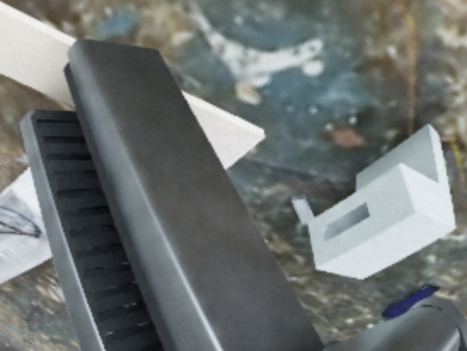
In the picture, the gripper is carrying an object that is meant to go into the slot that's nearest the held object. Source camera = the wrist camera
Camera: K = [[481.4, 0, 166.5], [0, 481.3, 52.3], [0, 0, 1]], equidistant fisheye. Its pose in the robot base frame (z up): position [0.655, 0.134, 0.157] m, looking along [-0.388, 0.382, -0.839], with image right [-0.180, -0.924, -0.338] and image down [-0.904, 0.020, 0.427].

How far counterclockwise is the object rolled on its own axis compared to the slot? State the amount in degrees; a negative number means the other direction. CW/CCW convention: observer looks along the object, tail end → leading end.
3
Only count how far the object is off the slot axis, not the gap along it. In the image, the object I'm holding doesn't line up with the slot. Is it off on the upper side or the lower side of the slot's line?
upper
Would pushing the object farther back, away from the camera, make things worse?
Yes
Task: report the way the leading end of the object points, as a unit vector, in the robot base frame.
[-0.67, -0.62, -0.40]
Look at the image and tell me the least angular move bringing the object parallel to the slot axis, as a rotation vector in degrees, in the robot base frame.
[0, 0, 0]
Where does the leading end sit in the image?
x=244, y=150
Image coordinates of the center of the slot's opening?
x=345, y=222
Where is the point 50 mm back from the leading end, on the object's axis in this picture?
x=69, y=70
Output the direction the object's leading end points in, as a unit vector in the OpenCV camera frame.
[0.83, 0.43, 0.36]
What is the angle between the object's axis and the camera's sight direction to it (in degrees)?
55 degrees
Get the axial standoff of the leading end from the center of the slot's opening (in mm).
39.7 mm
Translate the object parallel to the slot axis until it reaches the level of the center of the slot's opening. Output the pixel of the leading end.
x=340, y=190
